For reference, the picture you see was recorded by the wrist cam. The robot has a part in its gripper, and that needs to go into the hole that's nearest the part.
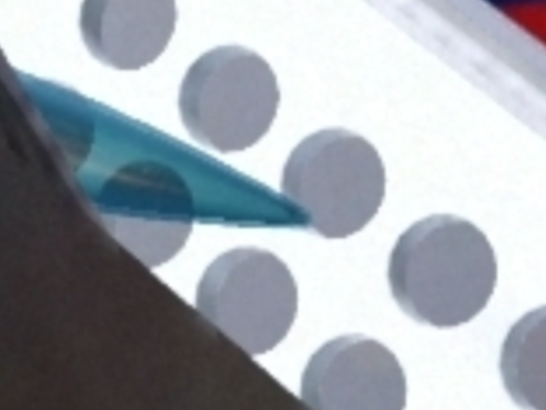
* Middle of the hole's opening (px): [333, 183]
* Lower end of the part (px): [302, 219]
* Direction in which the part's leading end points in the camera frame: [0.37, 0.13, 0.92]
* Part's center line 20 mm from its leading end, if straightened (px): [189, 185]
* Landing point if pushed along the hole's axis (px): [314, 222]
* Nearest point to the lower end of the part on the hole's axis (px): [321, 179]
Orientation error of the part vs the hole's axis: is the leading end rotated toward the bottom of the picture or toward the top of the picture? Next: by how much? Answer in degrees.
0 degrees
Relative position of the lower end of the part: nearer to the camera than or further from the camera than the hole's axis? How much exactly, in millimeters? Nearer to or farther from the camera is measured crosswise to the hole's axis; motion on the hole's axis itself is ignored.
0.4 mm further
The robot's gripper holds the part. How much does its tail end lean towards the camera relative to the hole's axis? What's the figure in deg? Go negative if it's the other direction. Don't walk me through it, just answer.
0
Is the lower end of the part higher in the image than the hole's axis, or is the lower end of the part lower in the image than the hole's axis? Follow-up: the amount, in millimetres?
3.1 mm lower
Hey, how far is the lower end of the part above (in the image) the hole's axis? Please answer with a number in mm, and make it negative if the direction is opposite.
-3.1
